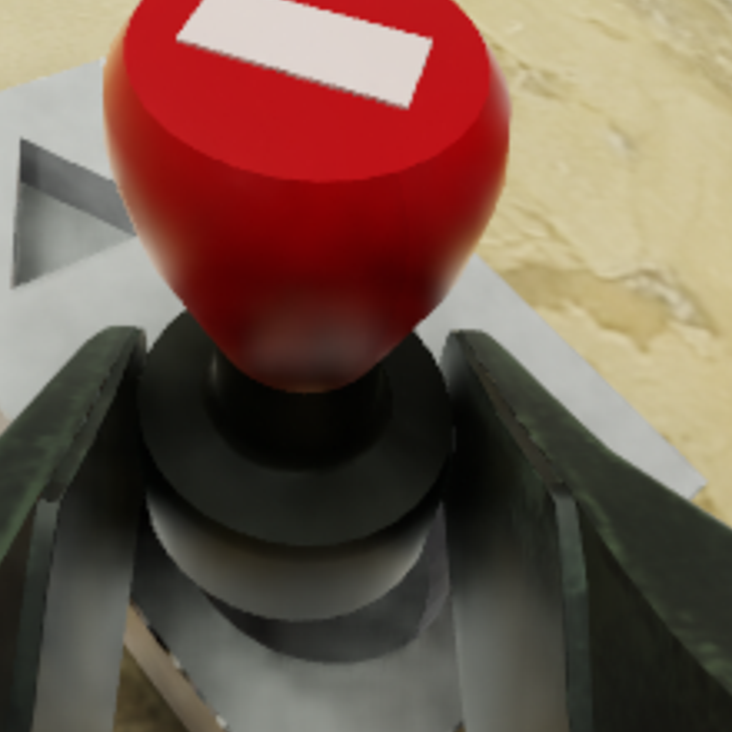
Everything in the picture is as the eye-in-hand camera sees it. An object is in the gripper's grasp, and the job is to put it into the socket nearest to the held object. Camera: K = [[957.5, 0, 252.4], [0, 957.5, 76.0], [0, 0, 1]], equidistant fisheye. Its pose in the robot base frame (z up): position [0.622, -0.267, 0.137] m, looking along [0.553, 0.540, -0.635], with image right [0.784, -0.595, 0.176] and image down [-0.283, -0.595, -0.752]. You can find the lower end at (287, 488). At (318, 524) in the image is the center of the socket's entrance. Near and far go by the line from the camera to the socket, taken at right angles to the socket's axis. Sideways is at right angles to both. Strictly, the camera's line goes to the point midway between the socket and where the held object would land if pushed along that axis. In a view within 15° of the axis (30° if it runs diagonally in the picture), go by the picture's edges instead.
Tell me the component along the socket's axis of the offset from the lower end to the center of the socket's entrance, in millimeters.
4.9 mm

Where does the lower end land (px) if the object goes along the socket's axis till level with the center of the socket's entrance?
(280, 503)

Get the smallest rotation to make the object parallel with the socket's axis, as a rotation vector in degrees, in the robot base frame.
[9, 8, 0]

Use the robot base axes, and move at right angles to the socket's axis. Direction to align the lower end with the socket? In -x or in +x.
+x

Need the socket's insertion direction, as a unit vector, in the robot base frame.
[0.00, 0.00, -1.00]

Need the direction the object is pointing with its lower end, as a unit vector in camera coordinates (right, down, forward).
[0.03, 0.78, 0.62]

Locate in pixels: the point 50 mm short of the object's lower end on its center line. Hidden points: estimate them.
(286, 238)

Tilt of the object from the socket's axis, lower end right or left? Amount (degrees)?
right, 11°

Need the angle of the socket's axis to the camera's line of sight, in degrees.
27°
